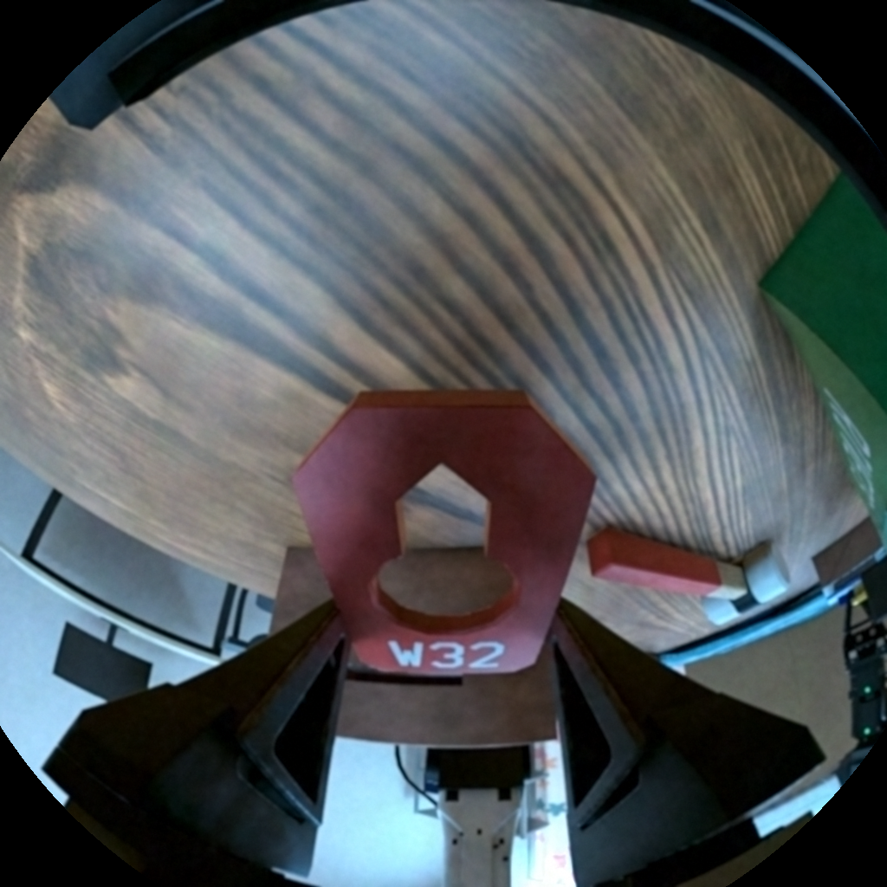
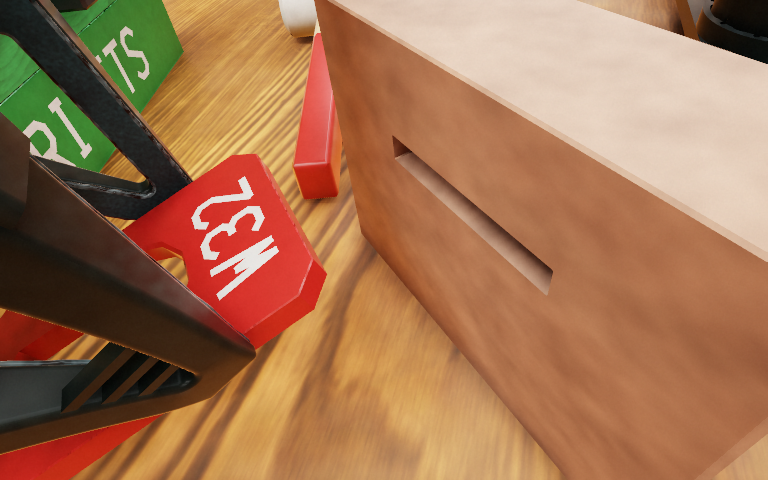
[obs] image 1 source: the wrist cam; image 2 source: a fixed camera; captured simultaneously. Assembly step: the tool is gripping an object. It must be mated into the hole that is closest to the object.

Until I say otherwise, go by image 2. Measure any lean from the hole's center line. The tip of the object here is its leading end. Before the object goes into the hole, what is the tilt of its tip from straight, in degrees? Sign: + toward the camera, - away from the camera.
+15°

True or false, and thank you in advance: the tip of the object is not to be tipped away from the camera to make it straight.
False

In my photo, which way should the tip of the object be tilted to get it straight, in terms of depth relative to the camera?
Away from the camera

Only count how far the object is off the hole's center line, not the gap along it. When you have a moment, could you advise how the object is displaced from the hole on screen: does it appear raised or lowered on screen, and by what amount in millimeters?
Raised, 16.6 mm

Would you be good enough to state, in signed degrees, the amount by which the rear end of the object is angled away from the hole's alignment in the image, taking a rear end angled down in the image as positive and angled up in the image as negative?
+9°

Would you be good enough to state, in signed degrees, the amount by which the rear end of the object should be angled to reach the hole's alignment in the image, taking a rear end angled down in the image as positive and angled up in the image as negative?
-9°

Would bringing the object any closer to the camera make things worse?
No

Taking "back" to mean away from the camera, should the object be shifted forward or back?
forward
